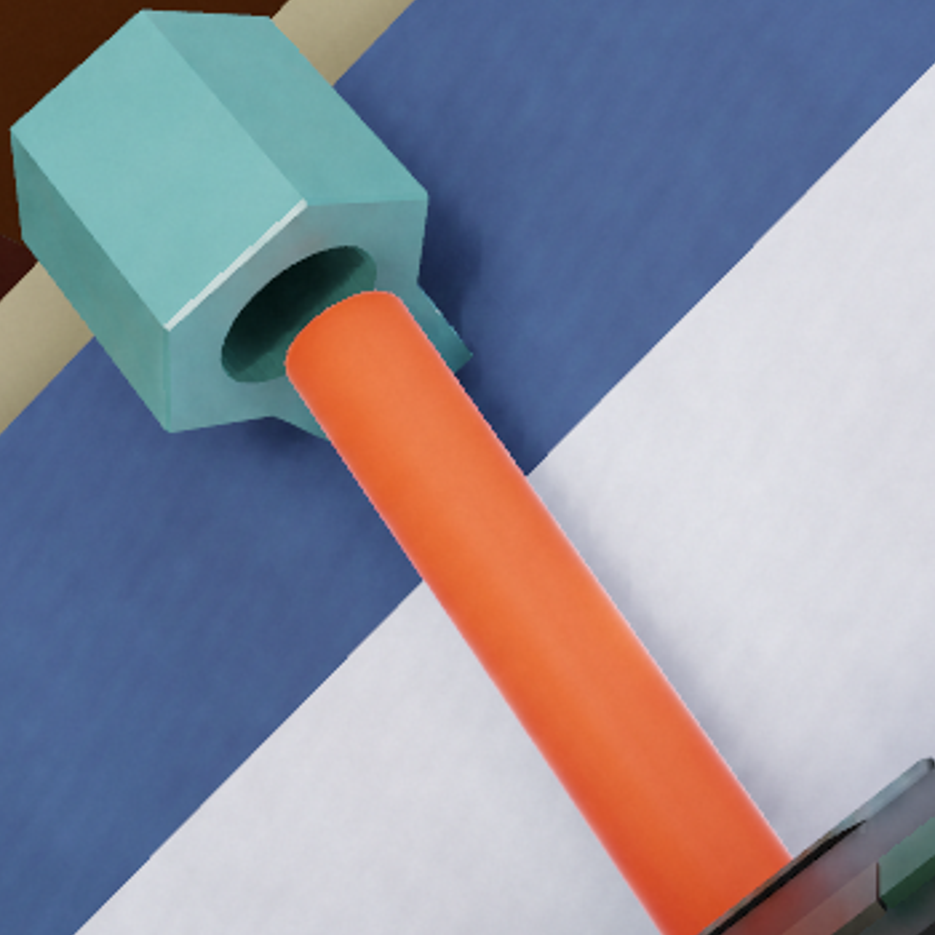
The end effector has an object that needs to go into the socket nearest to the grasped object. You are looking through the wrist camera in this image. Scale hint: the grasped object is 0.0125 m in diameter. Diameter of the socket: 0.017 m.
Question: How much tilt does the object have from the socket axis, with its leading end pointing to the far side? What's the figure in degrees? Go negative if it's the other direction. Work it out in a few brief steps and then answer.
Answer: If it were straight, the object would be seen about 63° from end-on
It's seen about 65° from end-on
Its tail end leans 65 - 63 = 2° to the far side, so its leading end points to the near side
=> -2
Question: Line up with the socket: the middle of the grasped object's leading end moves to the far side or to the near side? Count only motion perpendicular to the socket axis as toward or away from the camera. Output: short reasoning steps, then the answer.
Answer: Leading end at (339, 330), socket at (300, 315)
Gap along the axis ≈ 1.8 mm
Pushed straight in, it lands at (328, 317)
Its miss has a component of 19.2 px to the far side
Scale that way ≈ 5.11 px/mm
Offset = 19.2 / 5.11 = 3.8 mm
=> Near side
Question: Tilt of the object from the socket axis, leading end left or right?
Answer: Right
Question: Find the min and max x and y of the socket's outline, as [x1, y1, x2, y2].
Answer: [221, 246, 376, 383]
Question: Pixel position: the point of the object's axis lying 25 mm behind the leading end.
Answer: (486, 545)
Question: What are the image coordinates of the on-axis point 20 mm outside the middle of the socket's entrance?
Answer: (428, 472)
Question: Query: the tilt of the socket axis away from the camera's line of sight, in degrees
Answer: 62
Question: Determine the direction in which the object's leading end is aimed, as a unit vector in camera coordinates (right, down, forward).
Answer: [-0.55, -0.72, 0.42]
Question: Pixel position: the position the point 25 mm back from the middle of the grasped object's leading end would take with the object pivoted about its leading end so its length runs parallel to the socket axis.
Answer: (502, 526)
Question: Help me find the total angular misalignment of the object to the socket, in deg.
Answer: 6
